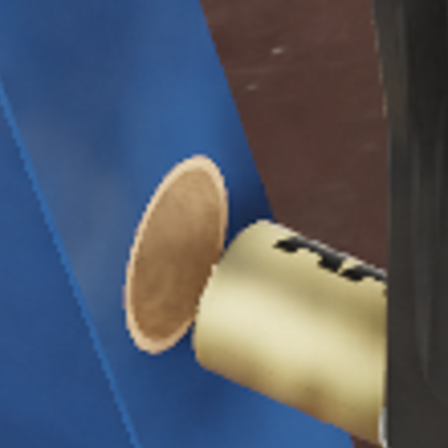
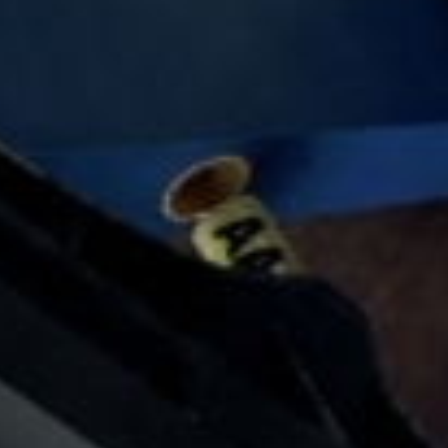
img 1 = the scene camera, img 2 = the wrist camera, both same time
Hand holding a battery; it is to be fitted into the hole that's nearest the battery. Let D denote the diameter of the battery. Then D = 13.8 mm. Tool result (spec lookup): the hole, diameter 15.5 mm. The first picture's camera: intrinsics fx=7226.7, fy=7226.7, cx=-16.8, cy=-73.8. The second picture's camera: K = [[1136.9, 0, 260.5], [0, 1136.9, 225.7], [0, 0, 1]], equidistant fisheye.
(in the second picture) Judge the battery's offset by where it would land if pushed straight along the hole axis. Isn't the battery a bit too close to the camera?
No
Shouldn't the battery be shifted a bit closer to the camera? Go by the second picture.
Yes
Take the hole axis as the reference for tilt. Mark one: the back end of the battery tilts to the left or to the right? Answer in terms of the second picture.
right
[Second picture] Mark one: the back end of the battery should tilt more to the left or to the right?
left
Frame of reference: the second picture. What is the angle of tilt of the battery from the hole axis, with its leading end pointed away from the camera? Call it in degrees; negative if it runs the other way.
-8
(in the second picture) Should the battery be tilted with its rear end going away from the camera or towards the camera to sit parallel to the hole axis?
towards
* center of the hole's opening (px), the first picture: (176, 254)
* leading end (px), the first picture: (231, 292)
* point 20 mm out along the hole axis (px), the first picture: (379, 315)
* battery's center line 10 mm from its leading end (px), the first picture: (331, 336)
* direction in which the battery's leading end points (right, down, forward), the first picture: [-0.84, -0.36, 0.40]
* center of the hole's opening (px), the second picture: (206, 189)
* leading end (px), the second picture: (224, 217)
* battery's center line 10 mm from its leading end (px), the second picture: (252, 260)
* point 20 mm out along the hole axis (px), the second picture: (256, 275)
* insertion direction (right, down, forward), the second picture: [-0.45, -0.76, 0.46]
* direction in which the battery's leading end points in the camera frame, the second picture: [-0.52, -0.78, 0.33]
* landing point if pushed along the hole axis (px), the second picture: (210, 193)
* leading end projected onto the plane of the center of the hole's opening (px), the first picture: (173, 275)
